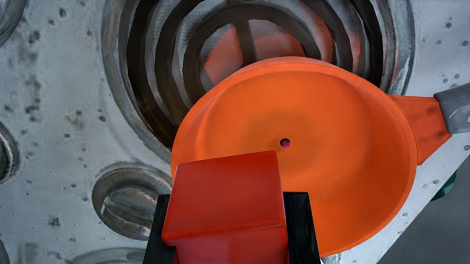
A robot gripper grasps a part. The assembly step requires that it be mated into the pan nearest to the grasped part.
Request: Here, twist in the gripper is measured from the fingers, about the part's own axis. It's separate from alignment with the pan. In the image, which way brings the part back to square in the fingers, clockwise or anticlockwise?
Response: clockwise
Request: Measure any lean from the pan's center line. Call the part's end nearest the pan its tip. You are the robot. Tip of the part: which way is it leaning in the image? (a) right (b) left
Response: b
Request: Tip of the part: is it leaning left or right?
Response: Left.
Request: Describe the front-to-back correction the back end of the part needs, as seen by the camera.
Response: Leaning toward the camera
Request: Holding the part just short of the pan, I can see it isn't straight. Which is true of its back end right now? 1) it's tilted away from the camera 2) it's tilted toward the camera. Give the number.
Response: 1
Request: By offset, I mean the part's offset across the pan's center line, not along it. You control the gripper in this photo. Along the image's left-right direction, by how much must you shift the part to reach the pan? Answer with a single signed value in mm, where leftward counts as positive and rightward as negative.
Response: -18.9 mm
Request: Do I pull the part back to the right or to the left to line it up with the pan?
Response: right
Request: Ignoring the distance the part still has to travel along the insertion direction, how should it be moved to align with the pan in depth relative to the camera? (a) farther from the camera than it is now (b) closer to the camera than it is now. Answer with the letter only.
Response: a
